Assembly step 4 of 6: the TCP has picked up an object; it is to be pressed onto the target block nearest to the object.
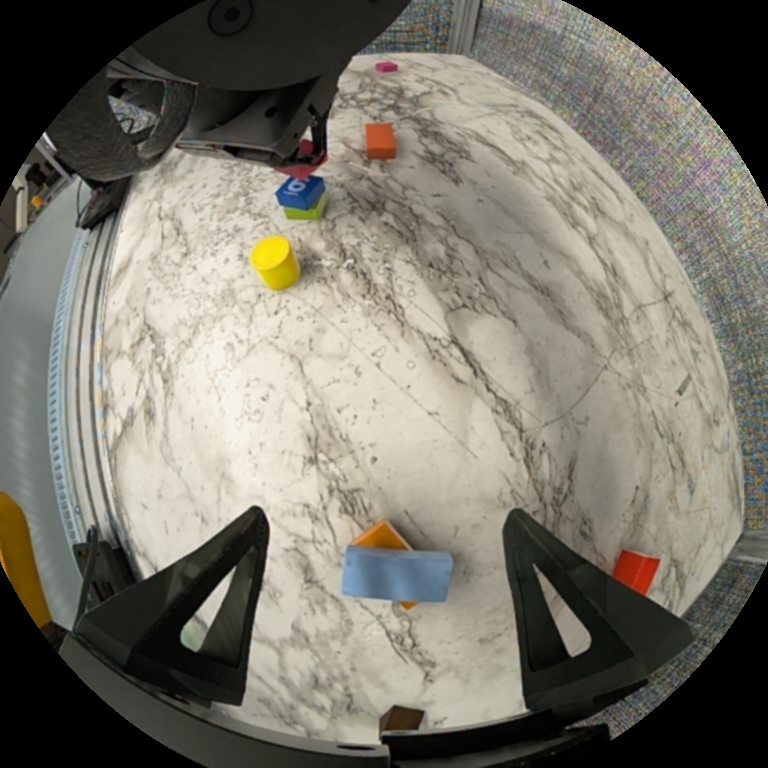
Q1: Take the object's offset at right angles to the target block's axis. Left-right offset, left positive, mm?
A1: -5.4 mm

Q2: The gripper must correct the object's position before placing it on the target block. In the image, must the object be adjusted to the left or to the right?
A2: To the left

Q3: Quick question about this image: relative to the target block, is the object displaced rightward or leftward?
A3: It's displaced rightward.

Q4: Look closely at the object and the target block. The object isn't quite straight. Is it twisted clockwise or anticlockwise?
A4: clockwise

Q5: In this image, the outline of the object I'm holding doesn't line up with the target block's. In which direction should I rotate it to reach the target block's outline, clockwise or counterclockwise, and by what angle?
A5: Counterclockwise, 9°.

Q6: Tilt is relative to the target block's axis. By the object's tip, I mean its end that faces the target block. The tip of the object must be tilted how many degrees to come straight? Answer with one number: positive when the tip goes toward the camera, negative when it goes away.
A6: +5°
